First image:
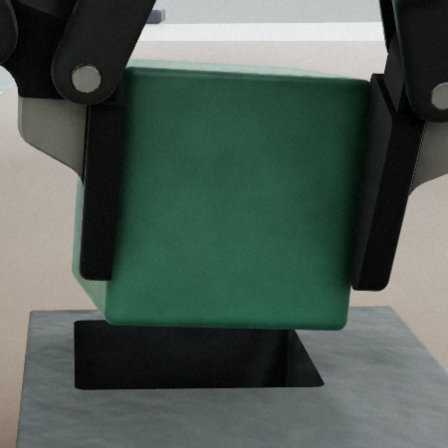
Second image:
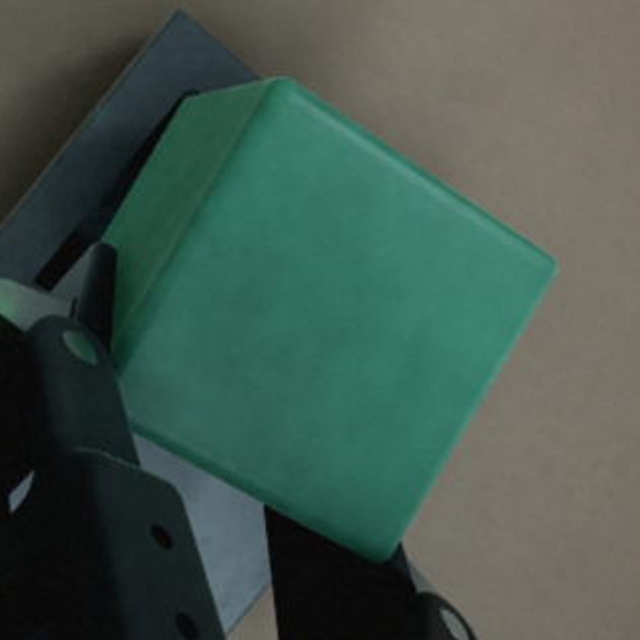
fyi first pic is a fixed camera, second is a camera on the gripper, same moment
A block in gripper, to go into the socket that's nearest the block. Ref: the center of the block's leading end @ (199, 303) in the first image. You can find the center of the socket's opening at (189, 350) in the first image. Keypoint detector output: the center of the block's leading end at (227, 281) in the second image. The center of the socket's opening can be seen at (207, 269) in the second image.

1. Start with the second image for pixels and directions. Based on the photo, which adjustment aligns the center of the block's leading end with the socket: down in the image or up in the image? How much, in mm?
0.9 mm up

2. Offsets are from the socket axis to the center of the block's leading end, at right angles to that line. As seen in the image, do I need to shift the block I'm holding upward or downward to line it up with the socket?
upward

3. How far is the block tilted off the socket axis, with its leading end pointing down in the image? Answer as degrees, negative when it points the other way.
0

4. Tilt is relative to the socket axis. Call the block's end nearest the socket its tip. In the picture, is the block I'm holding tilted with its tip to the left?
Yes

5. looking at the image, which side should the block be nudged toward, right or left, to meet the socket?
left

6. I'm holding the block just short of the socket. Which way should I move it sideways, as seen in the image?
Left.

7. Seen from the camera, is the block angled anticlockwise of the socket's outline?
Yes

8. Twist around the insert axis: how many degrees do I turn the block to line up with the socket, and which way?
8°, clockwise

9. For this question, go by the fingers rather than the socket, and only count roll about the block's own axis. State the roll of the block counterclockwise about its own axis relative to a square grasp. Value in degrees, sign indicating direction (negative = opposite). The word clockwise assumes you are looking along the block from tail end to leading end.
7
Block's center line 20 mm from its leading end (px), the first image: (207, 211)
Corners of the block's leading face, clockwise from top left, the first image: (70, 277), (277, 283), (348, 333), (105, 327)
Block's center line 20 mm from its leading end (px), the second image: (263, 298)
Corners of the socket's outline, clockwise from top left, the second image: (190, 84), (383, 248), (223, 445), (24, 290)
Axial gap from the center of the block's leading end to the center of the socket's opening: 10.5 mm
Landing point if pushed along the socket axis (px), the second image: (216, 274)
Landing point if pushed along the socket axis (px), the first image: (199, 350)

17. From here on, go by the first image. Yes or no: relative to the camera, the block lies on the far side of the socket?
Yes

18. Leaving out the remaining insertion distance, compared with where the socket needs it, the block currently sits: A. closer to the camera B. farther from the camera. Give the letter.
B

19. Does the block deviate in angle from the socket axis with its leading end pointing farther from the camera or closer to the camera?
Closer

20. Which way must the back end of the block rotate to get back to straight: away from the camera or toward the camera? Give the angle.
Toward the camera, 4°
